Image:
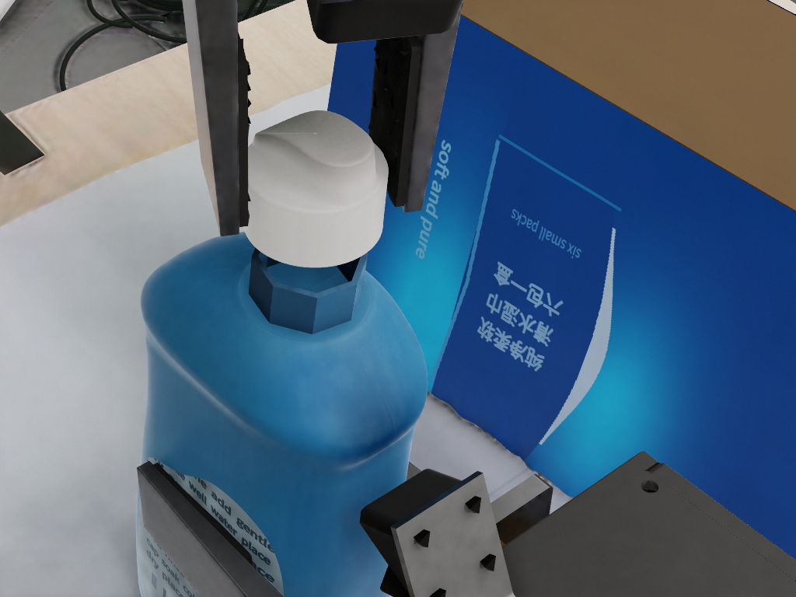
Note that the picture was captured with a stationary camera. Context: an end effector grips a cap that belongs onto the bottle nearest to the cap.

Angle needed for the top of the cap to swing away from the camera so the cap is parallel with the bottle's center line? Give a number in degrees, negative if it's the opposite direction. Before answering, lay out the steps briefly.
Leading end at [313, 221]
20 mm back along its center line: [314, 149]
If it were straight, that would be at [321, 154]
The difference has a component of 4.0 px farther from the camera
At about 3.03 px/mm, that's 4.0 / 3.03 = 1.3 mm
Its top leans asin(1.3 / 20) = 4° that way, so its leading end points closer to the camera
=> -4
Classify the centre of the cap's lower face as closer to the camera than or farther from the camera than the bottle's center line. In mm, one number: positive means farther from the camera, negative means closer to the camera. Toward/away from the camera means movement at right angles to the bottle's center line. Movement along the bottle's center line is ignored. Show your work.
Leading end at [313, 221], bottle at [310, 254]
Gap along the axis ≈ 7.8 mm
Pushed straight on, it lands at [310, 246]
Its miss has a component of 8.6 px farther from the camera
Scale that way ≈ 3.07 px/mm
Offset = 8.6 / 3.07 = 2.8 mm
=> +2.8
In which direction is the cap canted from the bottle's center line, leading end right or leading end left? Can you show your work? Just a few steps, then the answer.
Leading end at [313, 221]
20 mm back along its center line: [314, 149]
If it were straight, that would be at [321, 154]
The difference has a component of 7.5 px left
At about 4.65 px/mm, that's 7.5 / 4.65 = 1.6 mm
Its top leans asin(1.6 / 20) = 5° that way, so its leading end points right
=> right
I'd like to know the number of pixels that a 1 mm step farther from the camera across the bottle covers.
3.1
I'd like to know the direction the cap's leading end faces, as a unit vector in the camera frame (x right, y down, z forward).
[-0.06, 0.74, 0.67]
